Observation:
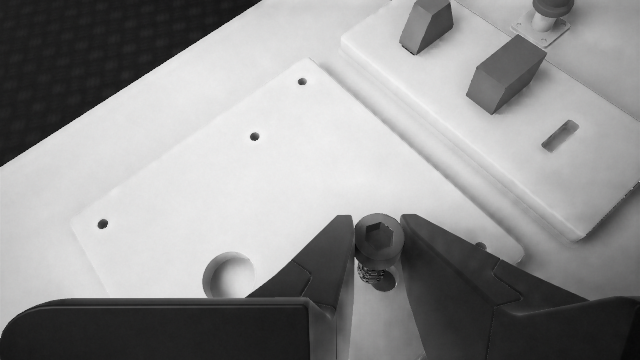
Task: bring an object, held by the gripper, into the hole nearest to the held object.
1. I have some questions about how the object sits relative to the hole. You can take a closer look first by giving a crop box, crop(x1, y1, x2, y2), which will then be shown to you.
crop(310, 230, 410, 330)
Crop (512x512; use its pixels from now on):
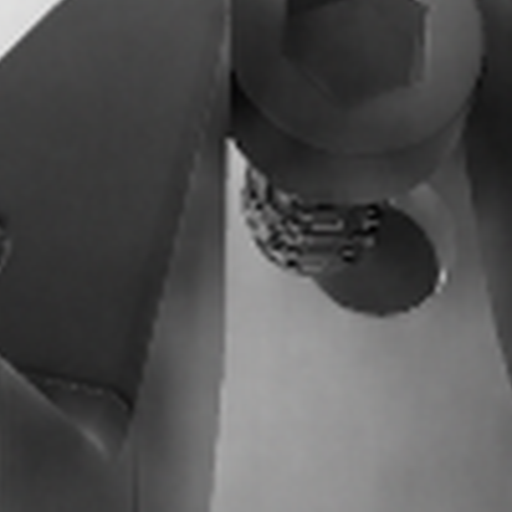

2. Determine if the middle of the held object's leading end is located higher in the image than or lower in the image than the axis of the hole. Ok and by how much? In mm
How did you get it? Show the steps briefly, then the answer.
Lower end at [310, 208], hole at [377, 239]
Gap along the axis ≈ 1.9 mm
Pushed straight in, it lands at [310, 215]
Its miss has a component of 25.2 px up in the image
Scale that way ≈ 16.51 px/mm
Offset = 25.2 / 16.51 = 1.5 mm
Answer: higher, 1.5 mm

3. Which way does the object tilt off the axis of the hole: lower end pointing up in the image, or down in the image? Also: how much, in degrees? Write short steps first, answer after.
Lower end at [310, 208]
20 mm back along its center line: [339, 87]
If it were straight, that would be at [320, 119]
The difference has a component of 32.0 px up in the image
At about 18.9 px/mm, that's 32.0 / 18.9 = 1.7 mm
Its back end leans asin(1.7 / 20) = 5° that way, so its lower end points down in the image
Answer: down, 5°

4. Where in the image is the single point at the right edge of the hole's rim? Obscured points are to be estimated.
[452, 237]

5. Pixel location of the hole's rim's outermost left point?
[303, 240]

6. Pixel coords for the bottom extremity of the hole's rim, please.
[382, 314]

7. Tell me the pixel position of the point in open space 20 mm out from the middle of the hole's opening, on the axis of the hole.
[398, 156]

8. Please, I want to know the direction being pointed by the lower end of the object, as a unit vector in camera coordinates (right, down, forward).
[0.03, 0.51, 0.86]

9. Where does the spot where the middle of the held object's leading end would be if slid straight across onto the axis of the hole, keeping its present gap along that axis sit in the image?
[379, 232]
